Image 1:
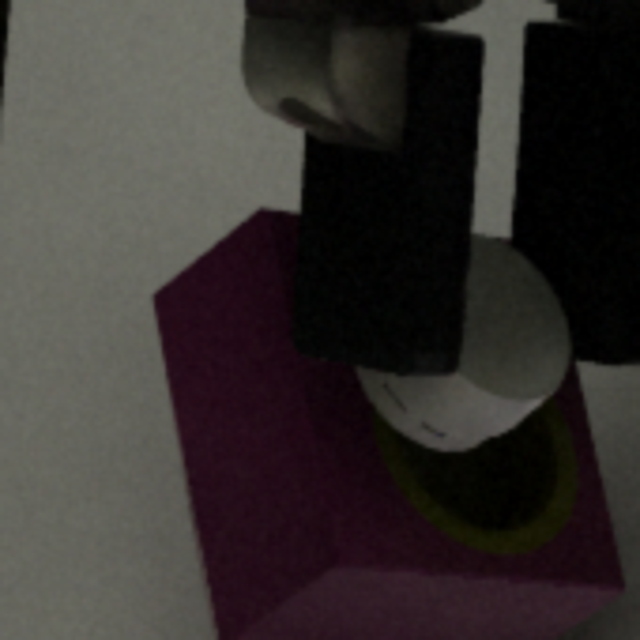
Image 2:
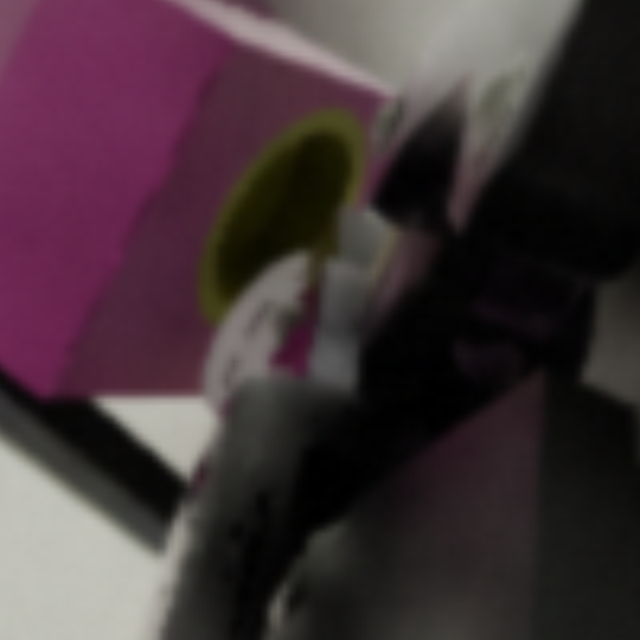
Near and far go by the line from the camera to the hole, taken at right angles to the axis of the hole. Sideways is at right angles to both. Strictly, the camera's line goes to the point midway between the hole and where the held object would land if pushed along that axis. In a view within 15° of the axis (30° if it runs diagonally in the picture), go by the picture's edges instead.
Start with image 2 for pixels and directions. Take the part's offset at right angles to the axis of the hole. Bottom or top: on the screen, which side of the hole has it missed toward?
bottom
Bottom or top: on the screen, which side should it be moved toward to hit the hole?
top
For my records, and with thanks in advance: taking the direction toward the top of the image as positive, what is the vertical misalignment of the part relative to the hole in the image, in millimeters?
-11.7 mm
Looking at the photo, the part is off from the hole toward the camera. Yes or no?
Yes
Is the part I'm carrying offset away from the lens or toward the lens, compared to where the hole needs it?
It's offset toward the lens.
